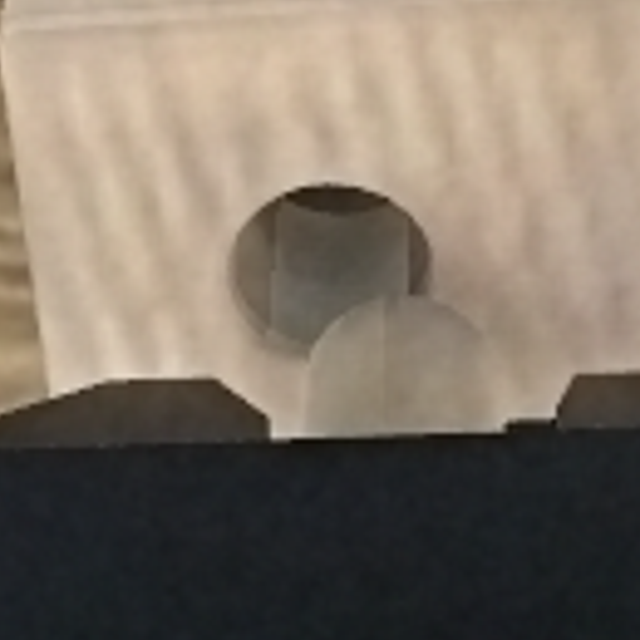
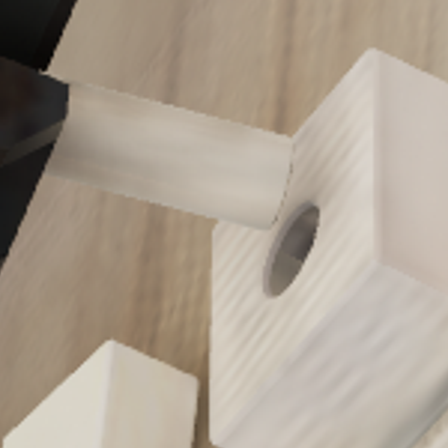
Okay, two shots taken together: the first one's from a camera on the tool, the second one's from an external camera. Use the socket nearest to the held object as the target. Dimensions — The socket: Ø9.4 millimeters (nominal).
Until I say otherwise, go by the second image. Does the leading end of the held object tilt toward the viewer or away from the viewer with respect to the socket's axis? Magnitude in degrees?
Toward, 10°

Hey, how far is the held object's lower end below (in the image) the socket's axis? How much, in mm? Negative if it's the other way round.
-5.1

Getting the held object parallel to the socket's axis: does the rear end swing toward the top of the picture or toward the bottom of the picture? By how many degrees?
Up, 10°

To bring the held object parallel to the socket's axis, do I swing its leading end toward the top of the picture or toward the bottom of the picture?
Down
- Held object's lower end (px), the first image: (402, 383)
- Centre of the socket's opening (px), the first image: (332, 276)
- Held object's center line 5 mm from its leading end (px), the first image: (401, 422)
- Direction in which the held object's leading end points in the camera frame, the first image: [0.05, -0.37, 0.93]
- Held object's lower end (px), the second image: (280, 185)
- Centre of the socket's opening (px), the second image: (288, 248)
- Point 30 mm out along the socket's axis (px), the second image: (14, 120)
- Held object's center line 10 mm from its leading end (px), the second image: (178, 158)
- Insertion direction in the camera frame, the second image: [0.84, 0.38, 0.39]
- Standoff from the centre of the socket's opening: 3.5 mm
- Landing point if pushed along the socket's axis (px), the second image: (311, 199)
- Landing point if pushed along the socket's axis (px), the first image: (403, 342)

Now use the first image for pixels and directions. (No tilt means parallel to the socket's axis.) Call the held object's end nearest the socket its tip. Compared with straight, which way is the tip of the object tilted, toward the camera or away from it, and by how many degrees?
Away from the camera, 15°
